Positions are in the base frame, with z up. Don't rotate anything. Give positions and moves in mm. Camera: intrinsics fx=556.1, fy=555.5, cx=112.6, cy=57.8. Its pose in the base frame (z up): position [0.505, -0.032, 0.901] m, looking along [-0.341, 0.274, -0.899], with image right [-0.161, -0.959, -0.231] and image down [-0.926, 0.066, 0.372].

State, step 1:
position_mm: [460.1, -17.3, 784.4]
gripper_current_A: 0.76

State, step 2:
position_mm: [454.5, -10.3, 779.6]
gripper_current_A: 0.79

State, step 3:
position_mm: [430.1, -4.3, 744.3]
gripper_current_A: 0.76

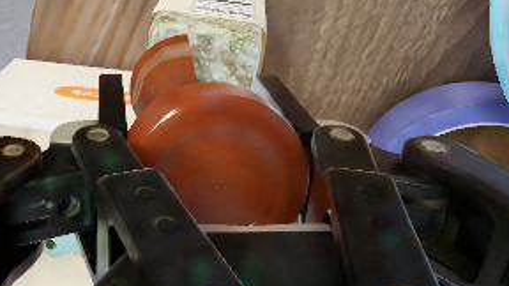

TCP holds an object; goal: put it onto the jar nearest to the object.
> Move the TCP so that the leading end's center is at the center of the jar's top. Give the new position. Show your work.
Now at [430.1, -4.3, 744.3]
Move by [-1.6, 8.0, -36.3]
x: 430.1 - 1.6 = 428.5
y: -4.3 + 8.0 = 3.7
z: 744.3 - 36.3 = 708.0
Answer: [428.5, 3.7, 708.0]

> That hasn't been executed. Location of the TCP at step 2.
[454.5, -10.3, 779.6]
